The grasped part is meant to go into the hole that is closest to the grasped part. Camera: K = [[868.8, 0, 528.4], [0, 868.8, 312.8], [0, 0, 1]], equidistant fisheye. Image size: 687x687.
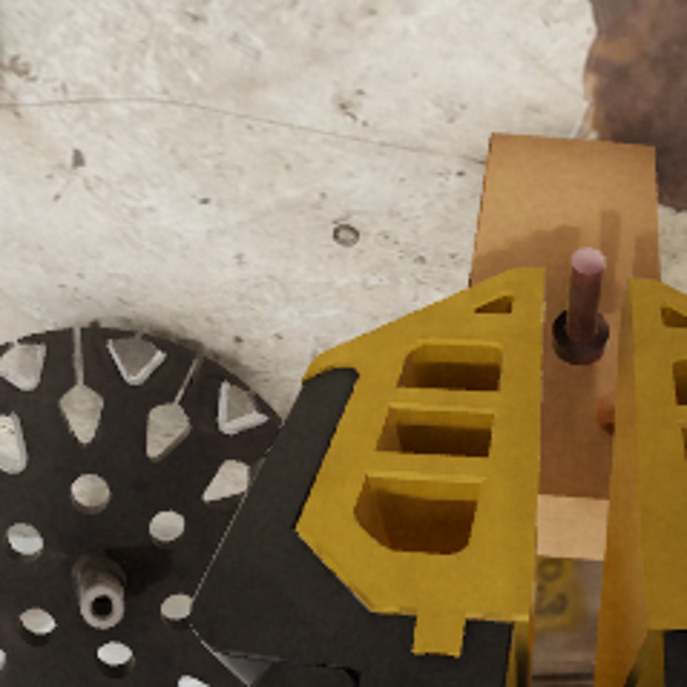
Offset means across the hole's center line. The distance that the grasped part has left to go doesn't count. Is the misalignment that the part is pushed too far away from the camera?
No
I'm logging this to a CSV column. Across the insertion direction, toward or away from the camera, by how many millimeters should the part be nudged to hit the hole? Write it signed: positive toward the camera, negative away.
-6.4
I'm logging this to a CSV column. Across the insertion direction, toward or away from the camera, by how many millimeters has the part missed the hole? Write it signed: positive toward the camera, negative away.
6.4
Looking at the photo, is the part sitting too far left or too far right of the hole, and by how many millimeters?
Too far left, 8.6 mm
